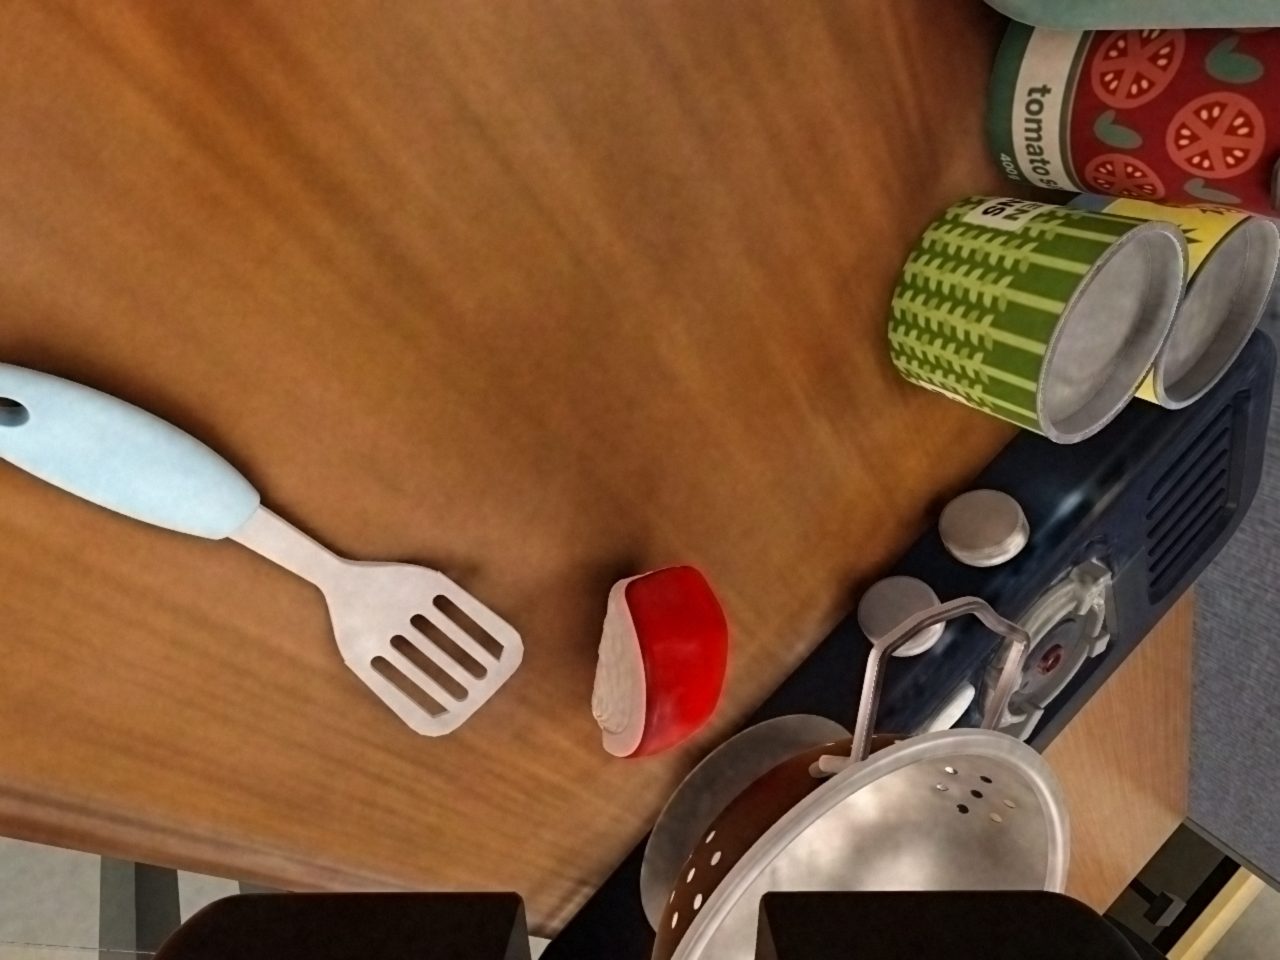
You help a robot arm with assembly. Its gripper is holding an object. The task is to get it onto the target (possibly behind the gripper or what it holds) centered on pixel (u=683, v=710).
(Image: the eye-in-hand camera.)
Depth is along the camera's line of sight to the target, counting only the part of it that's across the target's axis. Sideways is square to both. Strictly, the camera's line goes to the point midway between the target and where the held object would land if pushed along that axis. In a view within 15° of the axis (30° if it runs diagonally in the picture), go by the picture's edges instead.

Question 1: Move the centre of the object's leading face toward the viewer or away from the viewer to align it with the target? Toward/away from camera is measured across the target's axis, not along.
Away
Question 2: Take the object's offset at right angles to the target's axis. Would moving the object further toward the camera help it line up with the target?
No
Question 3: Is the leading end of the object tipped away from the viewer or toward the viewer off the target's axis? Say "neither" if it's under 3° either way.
Away
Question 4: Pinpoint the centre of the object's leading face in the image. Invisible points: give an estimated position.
(760, 834)
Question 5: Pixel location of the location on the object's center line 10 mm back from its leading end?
(787, 866)
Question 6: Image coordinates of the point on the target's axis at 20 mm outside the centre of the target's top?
(729, 764)
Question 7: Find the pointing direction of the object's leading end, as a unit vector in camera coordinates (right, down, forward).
[-0.43, -0.26, 0.86]
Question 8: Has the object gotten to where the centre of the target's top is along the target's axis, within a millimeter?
No
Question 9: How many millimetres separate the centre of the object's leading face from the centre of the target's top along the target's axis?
39 mm
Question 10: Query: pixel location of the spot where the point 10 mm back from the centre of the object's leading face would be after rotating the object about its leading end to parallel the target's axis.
(790, 871)
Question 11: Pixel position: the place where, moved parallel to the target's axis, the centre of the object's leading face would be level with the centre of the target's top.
(665, 718)
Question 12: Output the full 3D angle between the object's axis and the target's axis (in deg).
13.4
